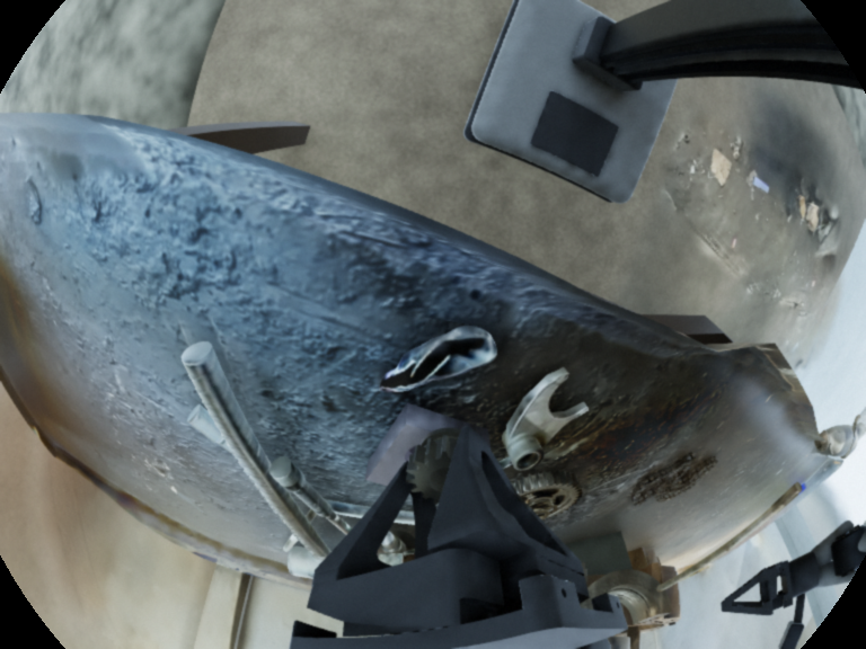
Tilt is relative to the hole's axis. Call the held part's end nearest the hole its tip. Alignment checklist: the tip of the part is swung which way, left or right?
right

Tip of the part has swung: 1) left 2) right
2

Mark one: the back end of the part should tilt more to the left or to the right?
right

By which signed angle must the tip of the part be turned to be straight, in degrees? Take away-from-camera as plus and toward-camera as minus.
-11°

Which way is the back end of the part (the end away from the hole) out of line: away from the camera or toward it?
Toward it

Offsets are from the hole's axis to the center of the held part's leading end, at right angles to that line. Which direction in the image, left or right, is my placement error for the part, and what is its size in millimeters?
Right, 9.7 mm

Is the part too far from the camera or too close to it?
Too close to the camera, by 21.9 mm.

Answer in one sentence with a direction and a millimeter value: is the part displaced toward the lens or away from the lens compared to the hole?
It is displaced 21.9 mm toward the lens.
